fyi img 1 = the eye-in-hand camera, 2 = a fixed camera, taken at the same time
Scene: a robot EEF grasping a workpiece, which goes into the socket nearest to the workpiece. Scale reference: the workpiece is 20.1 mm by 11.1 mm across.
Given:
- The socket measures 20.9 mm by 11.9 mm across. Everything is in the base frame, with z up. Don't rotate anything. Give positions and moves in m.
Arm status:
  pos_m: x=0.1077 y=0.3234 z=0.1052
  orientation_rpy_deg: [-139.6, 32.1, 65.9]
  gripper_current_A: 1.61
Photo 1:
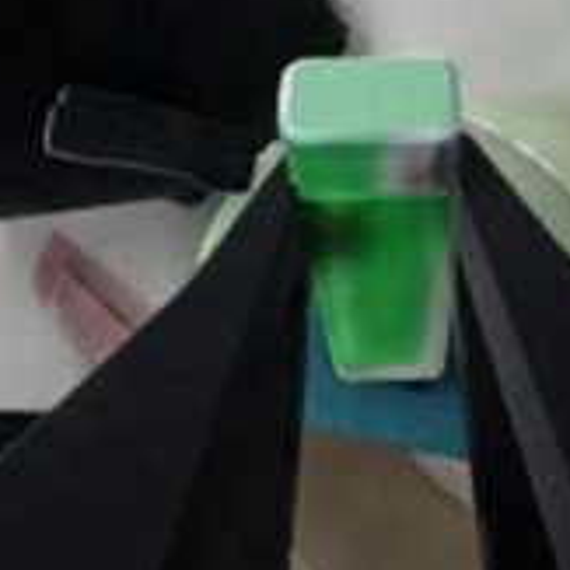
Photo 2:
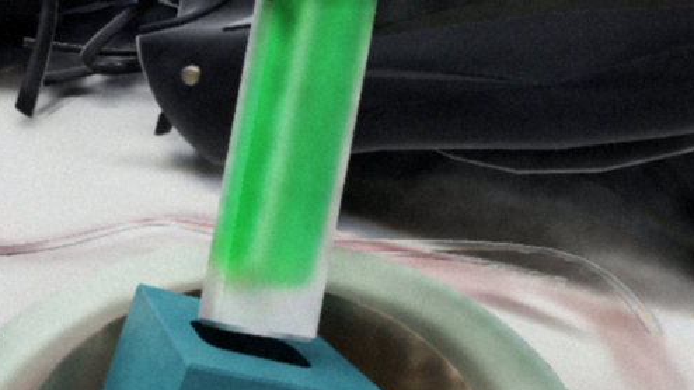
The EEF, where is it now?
x=0.1077 y=0.3234 z=0.1052

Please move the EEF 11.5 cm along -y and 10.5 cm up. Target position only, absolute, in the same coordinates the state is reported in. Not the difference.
x=0.1077 y=0.2084 z=0.2102
